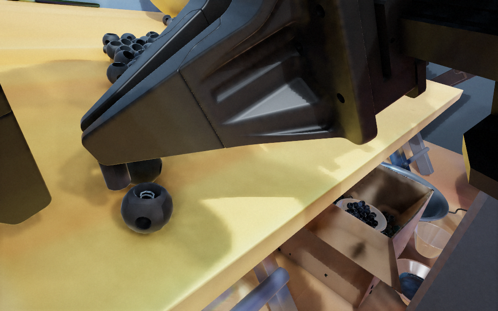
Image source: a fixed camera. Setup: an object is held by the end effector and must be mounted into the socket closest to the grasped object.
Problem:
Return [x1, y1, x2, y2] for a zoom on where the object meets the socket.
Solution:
[20, 110, 170, 260]
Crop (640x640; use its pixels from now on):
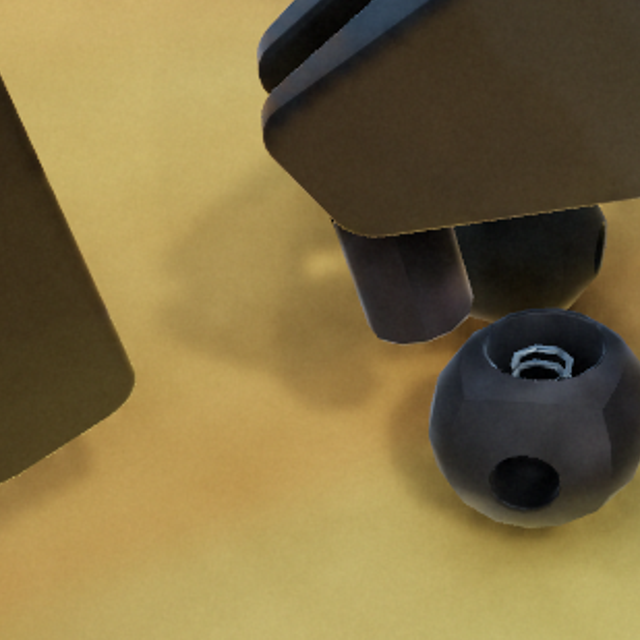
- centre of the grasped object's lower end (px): [423, 316]
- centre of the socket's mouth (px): [546, 344]
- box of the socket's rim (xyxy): [487, 312, 604, 378]
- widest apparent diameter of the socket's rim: 117 px
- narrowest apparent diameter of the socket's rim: 65 px
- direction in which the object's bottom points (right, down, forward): [0.04, 0.84, 0.54]
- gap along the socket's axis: 3 mm
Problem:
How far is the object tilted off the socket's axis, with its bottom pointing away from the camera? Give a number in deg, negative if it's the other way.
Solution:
1
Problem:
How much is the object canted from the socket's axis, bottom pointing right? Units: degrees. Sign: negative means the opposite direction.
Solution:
13
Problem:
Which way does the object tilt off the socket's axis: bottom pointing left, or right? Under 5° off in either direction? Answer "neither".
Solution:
right
